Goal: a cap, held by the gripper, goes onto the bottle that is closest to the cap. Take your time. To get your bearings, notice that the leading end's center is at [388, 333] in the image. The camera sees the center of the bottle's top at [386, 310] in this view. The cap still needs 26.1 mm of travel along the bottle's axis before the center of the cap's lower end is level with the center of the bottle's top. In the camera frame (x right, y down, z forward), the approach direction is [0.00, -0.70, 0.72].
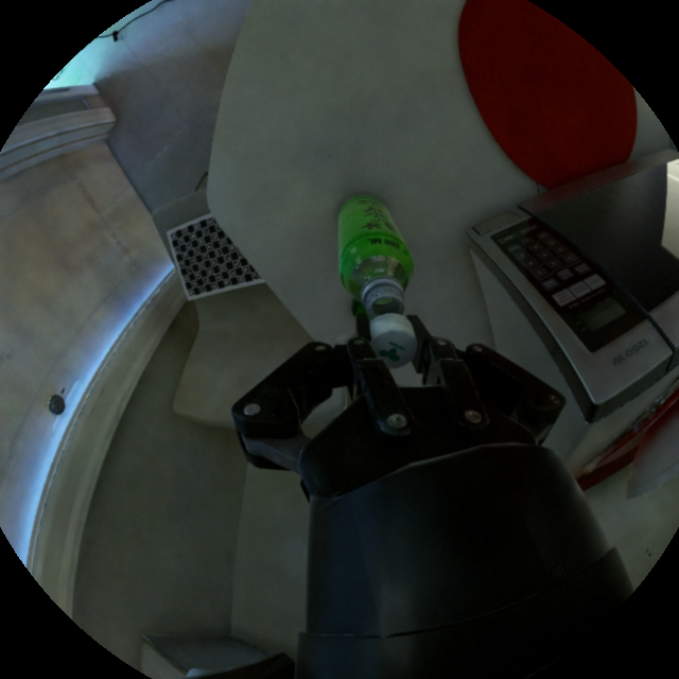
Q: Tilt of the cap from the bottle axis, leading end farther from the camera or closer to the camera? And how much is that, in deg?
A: 6 degrees farther

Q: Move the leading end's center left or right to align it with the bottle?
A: right

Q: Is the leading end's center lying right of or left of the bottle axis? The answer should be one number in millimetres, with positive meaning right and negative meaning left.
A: -1.5

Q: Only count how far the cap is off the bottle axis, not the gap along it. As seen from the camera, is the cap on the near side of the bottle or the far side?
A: near

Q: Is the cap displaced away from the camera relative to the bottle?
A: No

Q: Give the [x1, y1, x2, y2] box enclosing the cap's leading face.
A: [364, 312, 412, 351]

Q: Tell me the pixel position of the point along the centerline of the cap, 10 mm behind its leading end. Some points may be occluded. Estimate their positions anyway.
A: [391, 343]

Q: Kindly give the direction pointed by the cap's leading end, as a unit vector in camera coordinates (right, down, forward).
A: [0.01, -0.61, 0.79]

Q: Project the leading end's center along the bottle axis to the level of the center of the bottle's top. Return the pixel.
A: [383, 307]

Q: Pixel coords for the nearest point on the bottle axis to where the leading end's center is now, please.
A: [392, 336]

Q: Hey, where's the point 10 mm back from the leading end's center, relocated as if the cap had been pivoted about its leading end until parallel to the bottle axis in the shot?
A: [391, 344]
